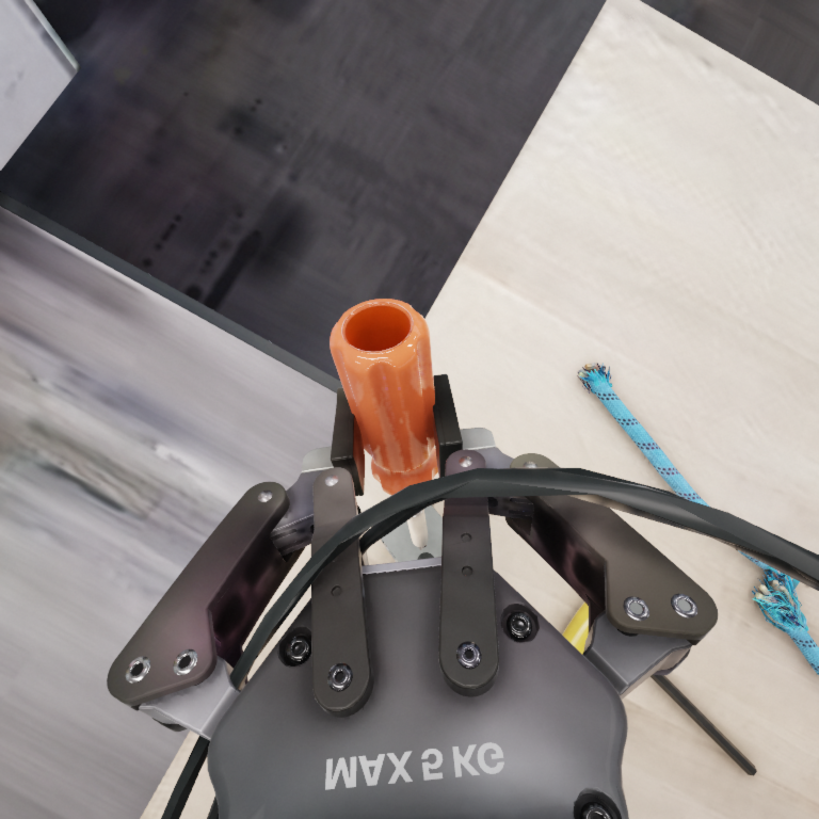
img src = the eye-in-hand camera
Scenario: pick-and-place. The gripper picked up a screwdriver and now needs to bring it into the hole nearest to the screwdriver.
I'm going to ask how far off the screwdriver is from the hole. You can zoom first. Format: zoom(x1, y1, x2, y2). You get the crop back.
zoom(370, 500, 480, 610)
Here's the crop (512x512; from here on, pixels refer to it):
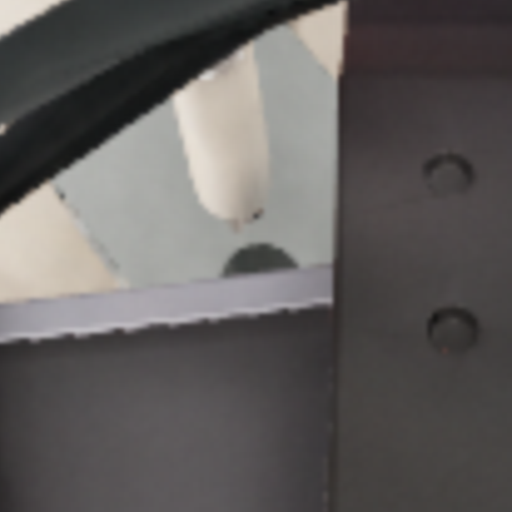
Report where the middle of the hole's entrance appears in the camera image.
(260, 286)
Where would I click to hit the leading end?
(241, 219)
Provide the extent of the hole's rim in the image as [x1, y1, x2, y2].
[219, 243, 302, 329]
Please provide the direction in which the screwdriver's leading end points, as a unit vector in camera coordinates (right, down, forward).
[0.09, 0.58, 0.81]
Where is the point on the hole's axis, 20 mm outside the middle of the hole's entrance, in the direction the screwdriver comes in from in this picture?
(251, 254)
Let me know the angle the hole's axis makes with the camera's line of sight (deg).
12
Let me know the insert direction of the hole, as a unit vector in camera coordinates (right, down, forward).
[0.09, 0.50, 0.86]
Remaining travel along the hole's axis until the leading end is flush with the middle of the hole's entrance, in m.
Unclear from nearly end-on: about 0.003 to 0.036 m. A side view would help.
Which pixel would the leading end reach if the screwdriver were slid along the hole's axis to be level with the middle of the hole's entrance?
(253, 260)
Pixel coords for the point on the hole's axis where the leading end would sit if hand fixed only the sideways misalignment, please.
(249, 246)
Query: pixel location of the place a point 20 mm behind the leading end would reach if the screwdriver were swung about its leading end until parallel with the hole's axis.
(230, 181)
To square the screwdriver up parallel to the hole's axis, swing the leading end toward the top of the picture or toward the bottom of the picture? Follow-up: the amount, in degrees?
5° up
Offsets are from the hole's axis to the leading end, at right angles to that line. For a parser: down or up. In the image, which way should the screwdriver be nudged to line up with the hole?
down
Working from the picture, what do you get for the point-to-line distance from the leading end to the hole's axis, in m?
0.004
